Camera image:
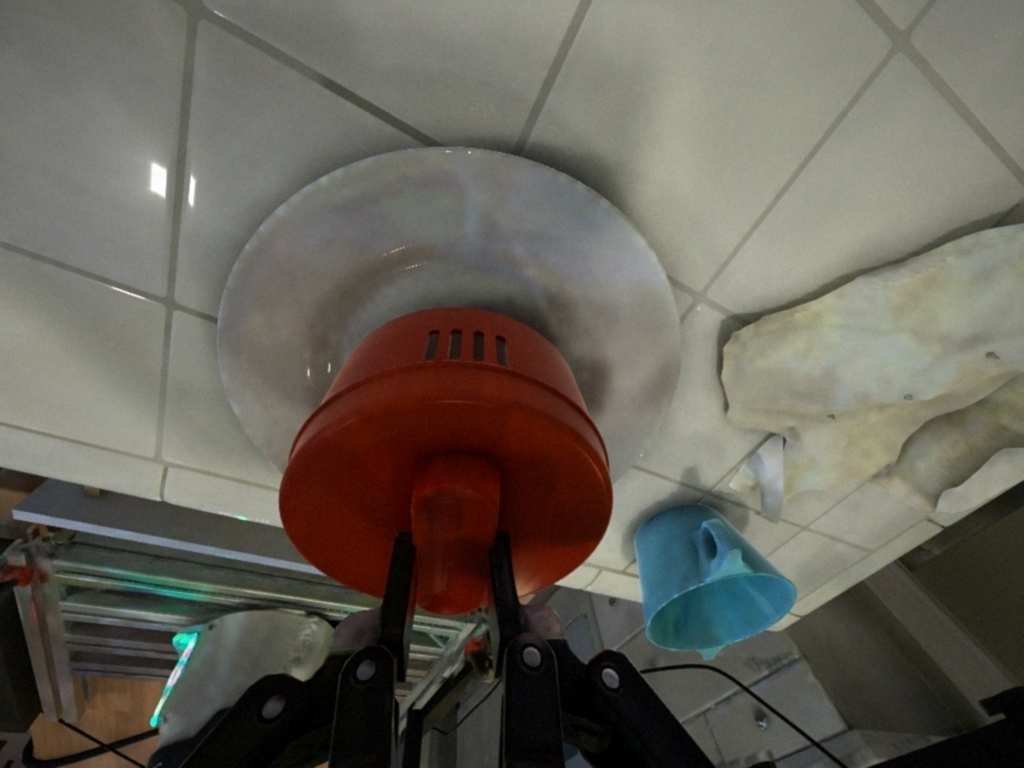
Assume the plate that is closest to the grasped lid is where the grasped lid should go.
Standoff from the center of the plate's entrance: 2.4 mm
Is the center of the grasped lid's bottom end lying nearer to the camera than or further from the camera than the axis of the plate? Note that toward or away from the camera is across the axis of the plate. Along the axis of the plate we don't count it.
Further
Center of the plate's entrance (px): [459, 401]
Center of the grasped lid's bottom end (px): [462, 420]
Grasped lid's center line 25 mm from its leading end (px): [460, 456]
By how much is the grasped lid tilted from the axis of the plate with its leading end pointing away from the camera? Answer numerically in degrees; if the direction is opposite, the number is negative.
-1
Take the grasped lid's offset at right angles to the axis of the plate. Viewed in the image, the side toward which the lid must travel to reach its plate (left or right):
Left
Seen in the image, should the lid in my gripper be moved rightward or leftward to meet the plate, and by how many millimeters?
Leftward, 1.3 mm
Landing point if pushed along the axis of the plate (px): [462, 417]
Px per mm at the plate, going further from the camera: 1.7
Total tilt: 1 deg
